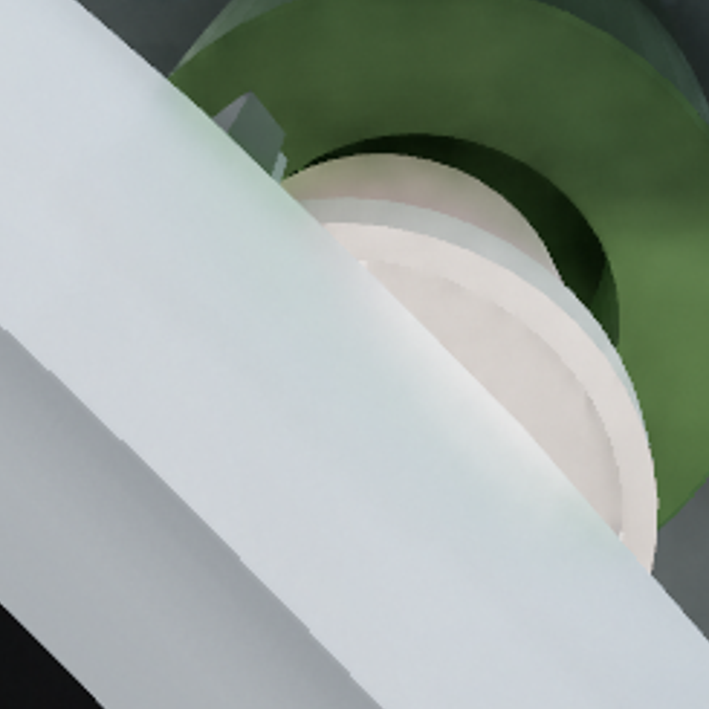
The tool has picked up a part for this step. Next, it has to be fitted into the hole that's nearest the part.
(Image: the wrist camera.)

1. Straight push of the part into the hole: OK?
Not yet. Swing the part's rear end 5° to the far side, pivoting on its leading end. Shift the part 4.1 mm right and 2.6 mm to the far side. Then guide it straight in.

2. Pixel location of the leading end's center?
[383, 333]

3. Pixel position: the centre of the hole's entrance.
[418, 325]

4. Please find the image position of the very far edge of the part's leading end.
[356, 497]

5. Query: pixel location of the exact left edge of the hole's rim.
[221, 292]

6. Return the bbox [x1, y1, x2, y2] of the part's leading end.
[200, 152, 569, 500]

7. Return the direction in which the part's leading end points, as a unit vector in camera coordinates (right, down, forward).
[0.08, -0.34, 0.94]

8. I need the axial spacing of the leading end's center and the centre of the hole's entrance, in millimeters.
9.5

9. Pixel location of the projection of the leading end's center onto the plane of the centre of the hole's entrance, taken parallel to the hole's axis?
[389, 301]
